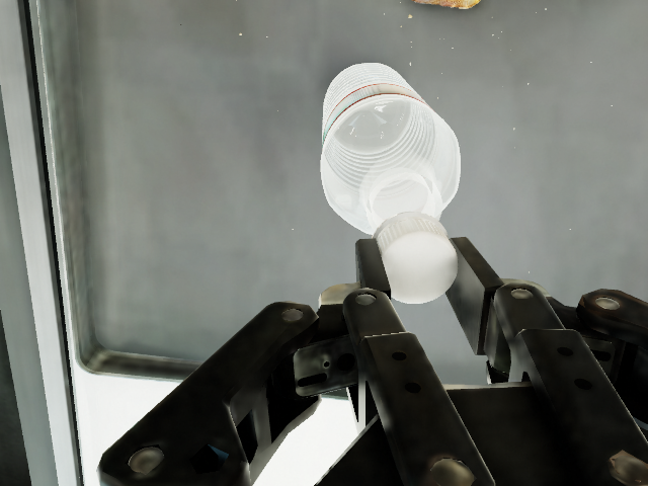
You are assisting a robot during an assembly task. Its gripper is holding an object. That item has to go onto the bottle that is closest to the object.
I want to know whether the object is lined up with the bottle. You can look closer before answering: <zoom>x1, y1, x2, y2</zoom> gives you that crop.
<zoom>340, 150, 520, 330</zoom>
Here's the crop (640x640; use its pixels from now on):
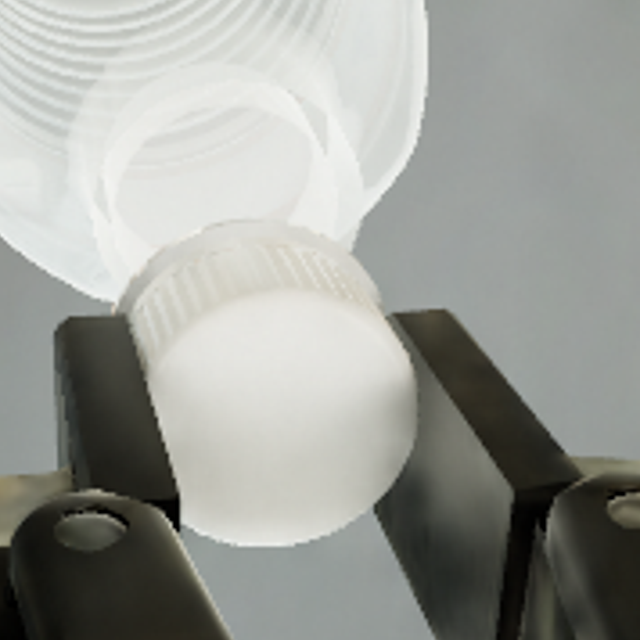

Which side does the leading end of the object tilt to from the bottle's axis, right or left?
left

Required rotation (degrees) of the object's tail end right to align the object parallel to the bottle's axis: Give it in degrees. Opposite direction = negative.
-4

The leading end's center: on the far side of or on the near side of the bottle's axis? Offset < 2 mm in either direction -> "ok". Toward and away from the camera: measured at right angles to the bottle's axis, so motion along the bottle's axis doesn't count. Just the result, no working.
far side
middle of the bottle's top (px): [224, 212]
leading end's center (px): [243, 350]
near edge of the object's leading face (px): [203, 224]
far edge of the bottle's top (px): [254, 309]
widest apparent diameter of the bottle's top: 230 px
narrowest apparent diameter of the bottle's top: 206 px
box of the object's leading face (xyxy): [100, 216, 385, 475]
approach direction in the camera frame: [0.02, -0.43, 0.90]
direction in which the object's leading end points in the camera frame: [-0.04, -0.40, 0.91]
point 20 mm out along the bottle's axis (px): [252, 297]

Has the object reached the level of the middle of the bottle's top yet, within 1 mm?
no
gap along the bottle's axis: 9.3 mm
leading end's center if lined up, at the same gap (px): [236, 249]
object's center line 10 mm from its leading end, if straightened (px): [257, 399]
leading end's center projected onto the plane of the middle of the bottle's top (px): [230, 309]
